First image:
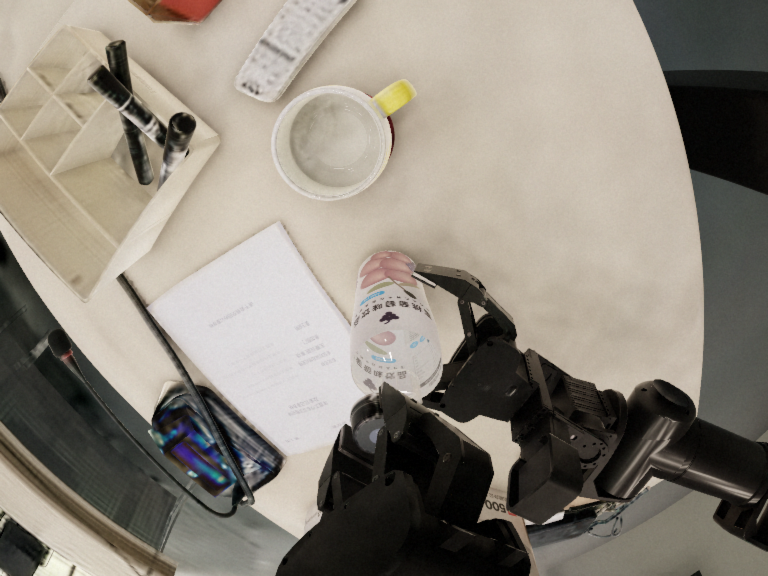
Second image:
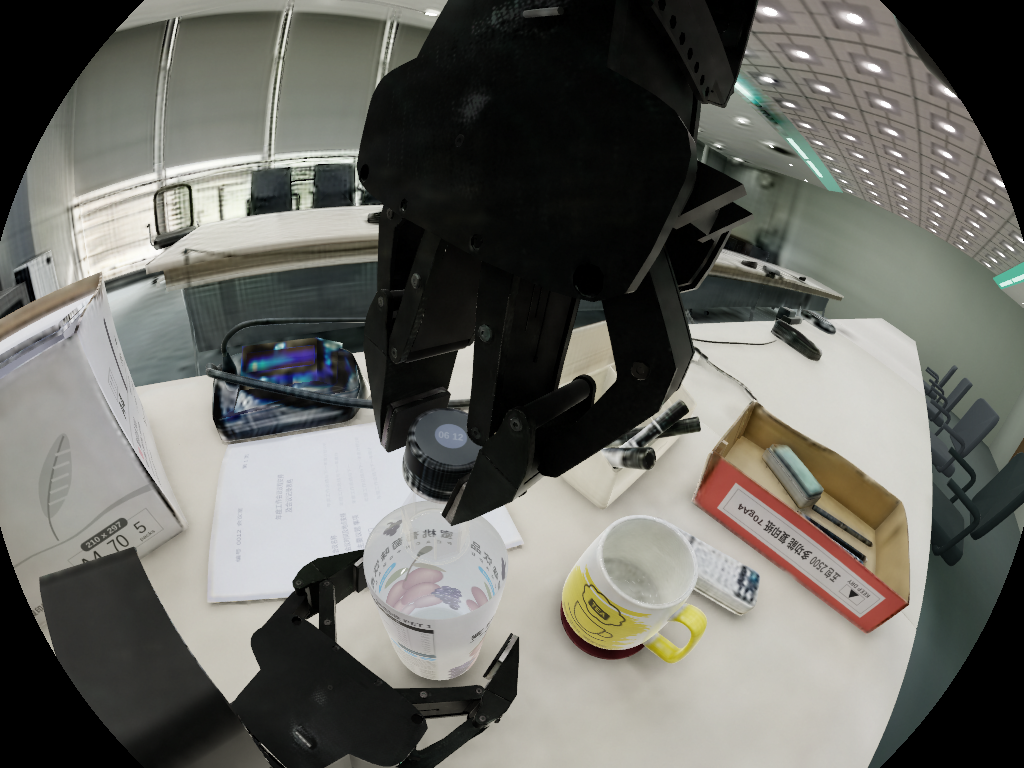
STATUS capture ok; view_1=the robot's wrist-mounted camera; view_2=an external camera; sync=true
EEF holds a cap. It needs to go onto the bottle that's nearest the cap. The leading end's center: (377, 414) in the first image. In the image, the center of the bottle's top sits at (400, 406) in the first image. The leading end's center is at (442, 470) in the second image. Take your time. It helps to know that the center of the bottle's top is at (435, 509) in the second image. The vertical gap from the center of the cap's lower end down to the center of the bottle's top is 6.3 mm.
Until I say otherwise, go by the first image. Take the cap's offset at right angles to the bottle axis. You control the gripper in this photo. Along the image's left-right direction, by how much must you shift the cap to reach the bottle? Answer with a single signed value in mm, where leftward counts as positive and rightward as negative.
-14.4 mm

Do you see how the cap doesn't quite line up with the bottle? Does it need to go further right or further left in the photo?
It needs to go further right.

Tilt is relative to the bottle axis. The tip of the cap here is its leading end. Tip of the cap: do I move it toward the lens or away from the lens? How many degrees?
Toward the lens, 7.0°

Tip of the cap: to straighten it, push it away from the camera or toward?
Toward

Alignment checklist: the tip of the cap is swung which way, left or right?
left

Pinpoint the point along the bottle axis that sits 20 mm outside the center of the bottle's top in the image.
(403, 430)

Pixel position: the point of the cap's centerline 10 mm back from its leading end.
(378, 424)

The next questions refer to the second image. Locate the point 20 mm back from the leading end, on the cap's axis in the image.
(450, 436)

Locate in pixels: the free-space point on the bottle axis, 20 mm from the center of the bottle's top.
(436, 474)

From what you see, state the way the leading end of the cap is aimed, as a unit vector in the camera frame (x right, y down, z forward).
[-0.27, 0.76, 0.59]

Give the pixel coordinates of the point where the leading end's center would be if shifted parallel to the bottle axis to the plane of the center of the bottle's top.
(442, 481)

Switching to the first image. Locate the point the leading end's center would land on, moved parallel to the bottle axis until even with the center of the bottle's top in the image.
(376, 406)

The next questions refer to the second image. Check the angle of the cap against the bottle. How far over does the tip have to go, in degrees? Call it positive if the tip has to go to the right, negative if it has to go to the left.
+6.4°

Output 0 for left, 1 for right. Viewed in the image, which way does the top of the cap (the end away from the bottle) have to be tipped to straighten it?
0

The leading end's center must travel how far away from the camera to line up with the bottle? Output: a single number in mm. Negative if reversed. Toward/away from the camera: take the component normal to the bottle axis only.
-14.2
